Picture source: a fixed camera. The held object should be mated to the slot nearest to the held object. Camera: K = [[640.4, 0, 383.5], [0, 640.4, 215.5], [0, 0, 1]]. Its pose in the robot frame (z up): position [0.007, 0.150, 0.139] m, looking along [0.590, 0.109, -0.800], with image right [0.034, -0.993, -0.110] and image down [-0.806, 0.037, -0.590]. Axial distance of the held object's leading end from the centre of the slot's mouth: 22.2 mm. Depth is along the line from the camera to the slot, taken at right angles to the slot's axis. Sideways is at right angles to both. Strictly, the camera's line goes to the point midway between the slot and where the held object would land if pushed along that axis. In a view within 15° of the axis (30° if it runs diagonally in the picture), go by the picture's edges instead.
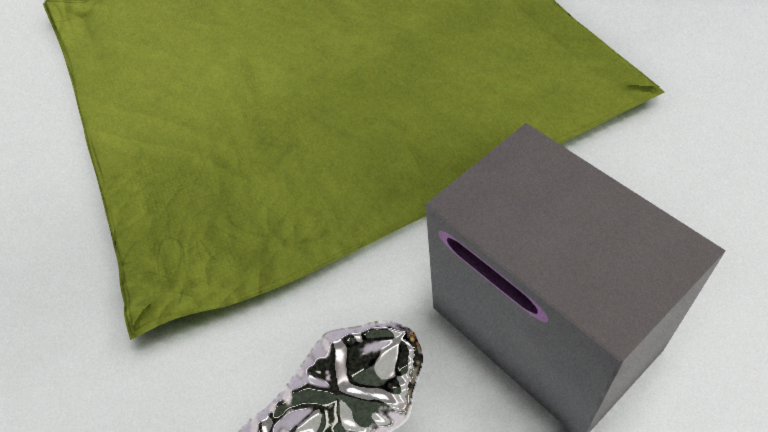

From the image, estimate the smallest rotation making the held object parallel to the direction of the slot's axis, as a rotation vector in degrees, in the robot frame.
[1, 1, -1]

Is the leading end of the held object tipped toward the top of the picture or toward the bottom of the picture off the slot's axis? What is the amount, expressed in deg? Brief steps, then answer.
Leading end at (411, 331)
20 mm back along its center line: (341, 396)
If it were straight, that would be at (340, 394)
The difference has a component of 1.9 px toward the bottom of the picture
At about 4.98 px/mm, that's 1.9 / 4.98 = 0.4 mm
Its back end leans asin(0.4 / 20) = 1° that way, so its leading end points toward the top of the picture
Answer: 1° up

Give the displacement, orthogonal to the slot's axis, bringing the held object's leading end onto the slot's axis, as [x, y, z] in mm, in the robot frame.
[-1.6, -1.5, -0.4]

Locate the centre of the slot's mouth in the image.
(490, 274)

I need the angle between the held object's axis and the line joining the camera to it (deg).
77

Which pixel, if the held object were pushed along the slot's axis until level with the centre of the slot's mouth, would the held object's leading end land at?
(482, 267)
